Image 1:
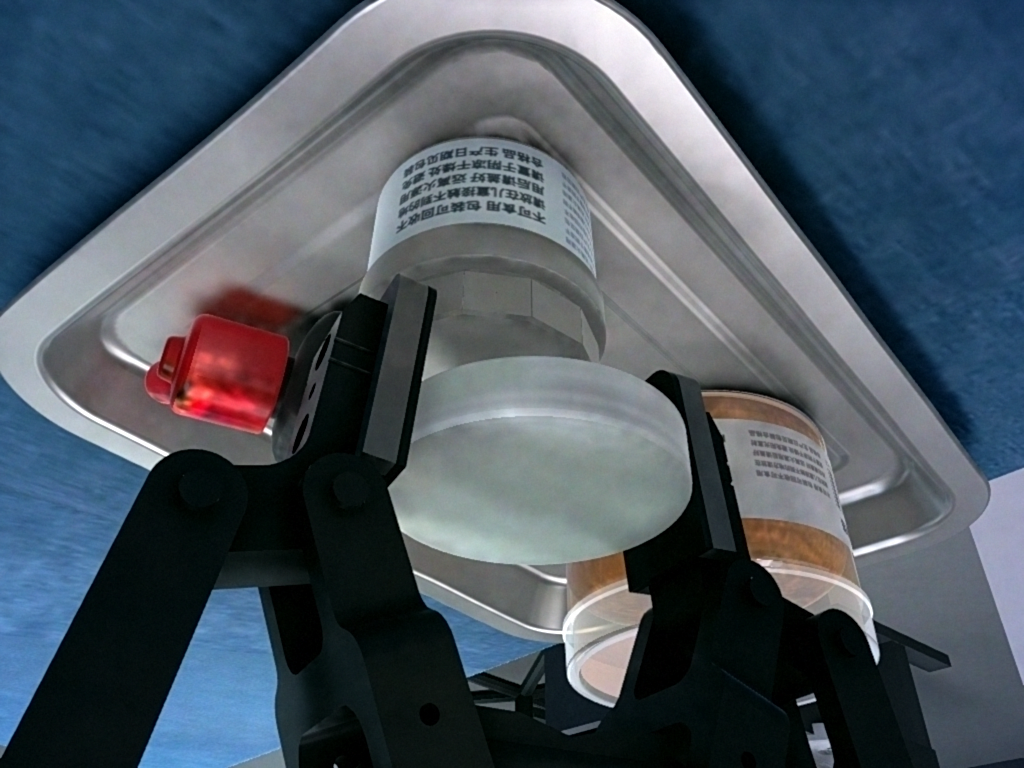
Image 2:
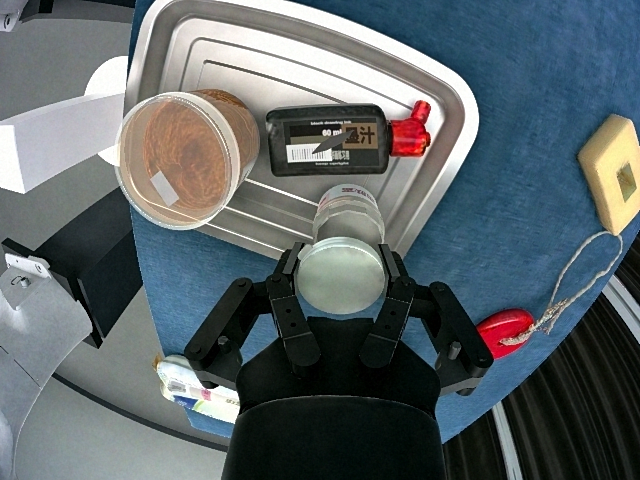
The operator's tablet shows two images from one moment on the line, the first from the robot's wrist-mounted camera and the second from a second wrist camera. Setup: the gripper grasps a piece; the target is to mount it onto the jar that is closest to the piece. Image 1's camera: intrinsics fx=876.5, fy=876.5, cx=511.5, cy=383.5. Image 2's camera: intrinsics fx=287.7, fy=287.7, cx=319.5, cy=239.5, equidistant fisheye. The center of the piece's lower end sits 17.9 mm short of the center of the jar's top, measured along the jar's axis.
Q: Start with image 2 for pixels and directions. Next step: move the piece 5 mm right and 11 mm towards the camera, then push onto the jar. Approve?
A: Yes. It's already straight, so go ahead.
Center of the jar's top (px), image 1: (479, 388)
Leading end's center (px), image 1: (531, 446)
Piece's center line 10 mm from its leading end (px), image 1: (532, 497)
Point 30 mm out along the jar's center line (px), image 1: (474, 530)
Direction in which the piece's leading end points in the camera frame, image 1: [0.01, -0.82, 0.58]
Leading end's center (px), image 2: (341, 272)
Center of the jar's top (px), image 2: (348, 242)
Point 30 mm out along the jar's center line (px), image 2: (349, 270)
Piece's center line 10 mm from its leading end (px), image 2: (340, 283)
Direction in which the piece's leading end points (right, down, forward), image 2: [0.07, -0.50, 0.86]
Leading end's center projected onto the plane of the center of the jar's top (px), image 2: (341, 256)
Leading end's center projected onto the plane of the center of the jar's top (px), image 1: (530, 363)
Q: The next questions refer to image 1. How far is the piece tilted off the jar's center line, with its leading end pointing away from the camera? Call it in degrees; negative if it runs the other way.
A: -1
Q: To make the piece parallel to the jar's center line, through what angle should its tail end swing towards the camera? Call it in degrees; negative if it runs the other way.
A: 1
